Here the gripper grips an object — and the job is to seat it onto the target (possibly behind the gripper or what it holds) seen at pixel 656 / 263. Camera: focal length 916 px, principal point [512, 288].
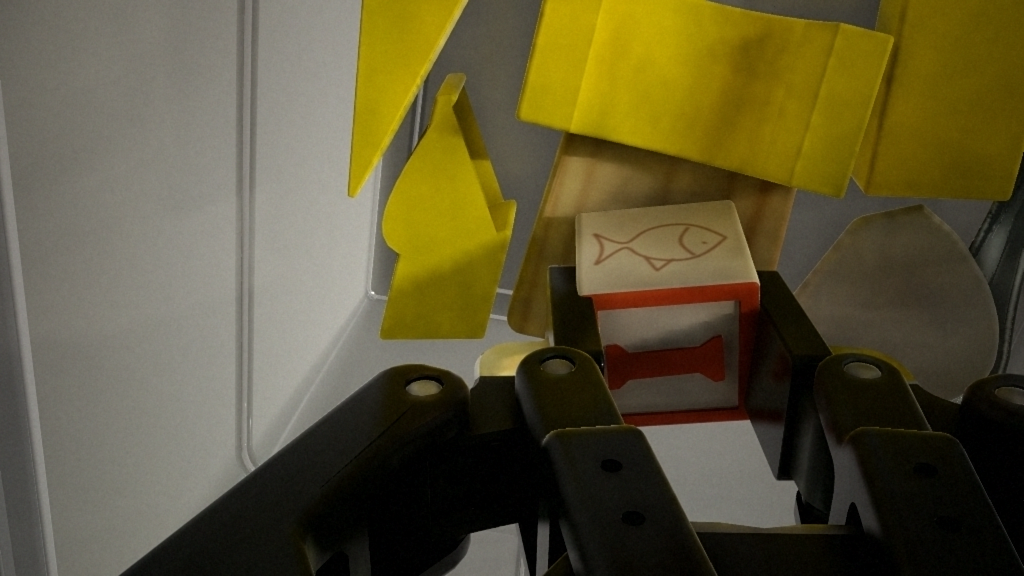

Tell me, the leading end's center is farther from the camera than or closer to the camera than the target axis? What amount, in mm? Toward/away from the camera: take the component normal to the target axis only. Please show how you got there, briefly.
Leading end at [656, 270], target at [656, 263]
Gap along the axis ≈ 13.8 mm
Pushed straight on, it lands at [651, 242]
Its miss has a component of 21.7 px closer to the camera
Scale that way ≈ 4.18 px/mm
Offset = 21.7 / 4.18 = 5.2 mm
So: closer, 5.2 mm
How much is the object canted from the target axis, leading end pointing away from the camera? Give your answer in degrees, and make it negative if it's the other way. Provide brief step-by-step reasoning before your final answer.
Leading end at [656, 270]
30 mm back along its center line: [669, 359]
If it were straight, that would be at [668, 346]
The difference has a component of 13.4 px farther from the camera
At about 4.95 px/mm, that's 13.4 / 4.95 = 2.7 mm
Its tail end leans asin(2.7 / 30) = 5° that way, so its leading end points closer to the camera
So: -5
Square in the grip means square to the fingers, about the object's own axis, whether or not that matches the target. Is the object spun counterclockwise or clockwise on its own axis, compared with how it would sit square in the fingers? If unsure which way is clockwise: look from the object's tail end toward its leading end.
counterclockwise
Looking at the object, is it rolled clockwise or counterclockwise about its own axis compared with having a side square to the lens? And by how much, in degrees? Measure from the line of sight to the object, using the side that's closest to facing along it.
clockwise, 4 degrees
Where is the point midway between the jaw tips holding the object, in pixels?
[656, 320]
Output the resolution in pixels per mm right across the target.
4.7
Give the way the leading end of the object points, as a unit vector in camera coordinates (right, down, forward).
[0.06, -0.53, 0.84]
